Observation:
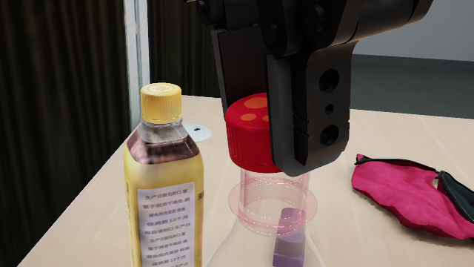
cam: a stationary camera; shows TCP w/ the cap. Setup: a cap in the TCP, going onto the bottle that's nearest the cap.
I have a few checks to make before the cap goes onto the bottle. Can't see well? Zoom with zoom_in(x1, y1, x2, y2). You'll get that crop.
zoom_in(200, 60, 370, 230)
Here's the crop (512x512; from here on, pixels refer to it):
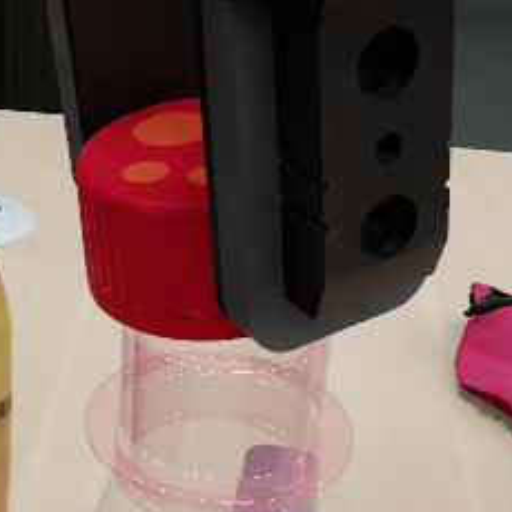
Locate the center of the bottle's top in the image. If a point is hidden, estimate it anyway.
(226, 316)
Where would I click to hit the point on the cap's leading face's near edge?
(208, 343)
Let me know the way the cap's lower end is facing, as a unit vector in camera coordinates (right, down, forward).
[0.10, 0.87, 0.48]
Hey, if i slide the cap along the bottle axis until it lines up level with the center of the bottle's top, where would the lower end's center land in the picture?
(209, 319)
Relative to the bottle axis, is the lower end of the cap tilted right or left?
Right
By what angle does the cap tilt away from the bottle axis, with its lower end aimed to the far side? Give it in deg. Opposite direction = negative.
+5
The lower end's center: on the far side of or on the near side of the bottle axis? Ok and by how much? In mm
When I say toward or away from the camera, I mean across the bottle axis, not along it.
1 mm to the near side
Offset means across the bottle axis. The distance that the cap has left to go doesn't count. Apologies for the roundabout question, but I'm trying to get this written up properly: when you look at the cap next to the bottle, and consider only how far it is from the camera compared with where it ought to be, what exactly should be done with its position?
Move it farther from the camera
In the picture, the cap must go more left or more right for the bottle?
More right
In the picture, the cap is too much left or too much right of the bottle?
Too much left
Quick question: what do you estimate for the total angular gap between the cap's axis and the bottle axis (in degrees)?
10
